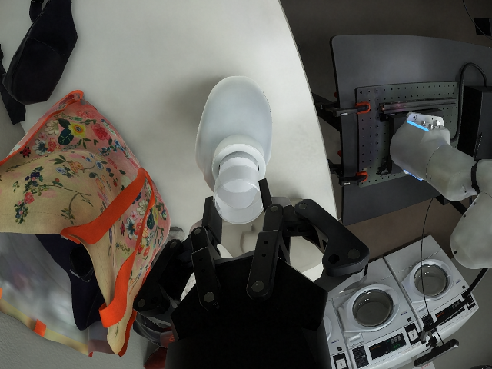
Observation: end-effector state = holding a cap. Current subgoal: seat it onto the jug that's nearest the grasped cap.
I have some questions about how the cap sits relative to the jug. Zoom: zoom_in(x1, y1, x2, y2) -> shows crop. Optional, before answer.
zoom_in(200, 120, 300, 220)
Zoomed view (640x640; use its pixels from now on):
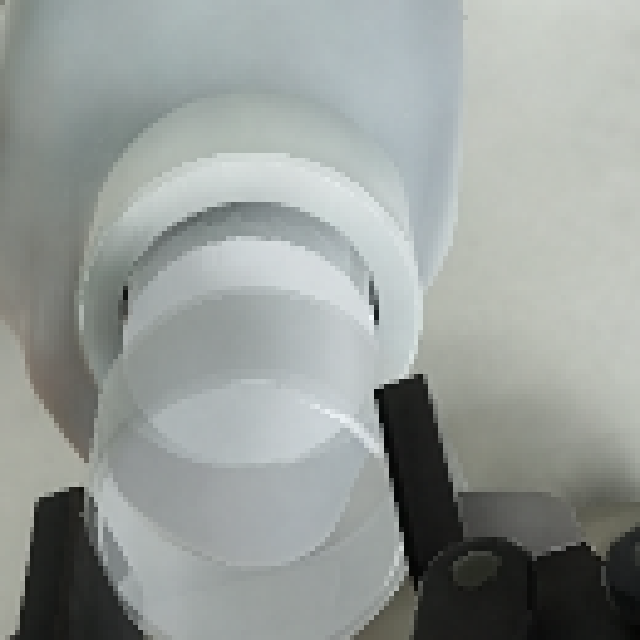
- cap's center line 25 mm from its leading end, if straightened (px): [259, 538]
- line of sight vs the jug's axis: 28°
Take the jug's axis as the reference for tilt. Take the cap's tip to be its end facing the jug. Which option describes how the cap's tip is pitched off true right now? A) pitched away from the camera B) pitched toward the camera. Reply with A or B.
A
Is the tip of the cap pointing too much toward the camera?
No
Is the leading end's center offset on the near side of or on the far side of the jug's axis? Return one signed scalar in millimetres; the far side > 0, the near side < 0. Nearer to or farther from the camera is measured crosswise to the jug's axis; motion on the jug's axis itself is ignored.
-0.1
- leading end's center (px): [254, 435]
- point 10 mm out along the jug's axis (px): [251, 388]
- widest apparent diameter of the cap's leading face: 315 px
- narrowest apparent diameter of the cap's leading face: 284 px
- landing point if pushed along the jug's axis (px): [250, 356]
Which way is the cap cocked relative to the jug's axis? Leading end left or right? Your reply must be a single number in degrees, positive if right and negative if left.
2
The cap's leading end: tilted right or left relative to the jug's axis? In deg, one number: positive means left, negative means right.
-2
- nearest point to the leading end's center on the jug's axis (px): [253, 436]
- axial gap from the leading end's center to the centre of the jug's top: 23.7 mm
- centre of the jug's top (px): [249, 356]
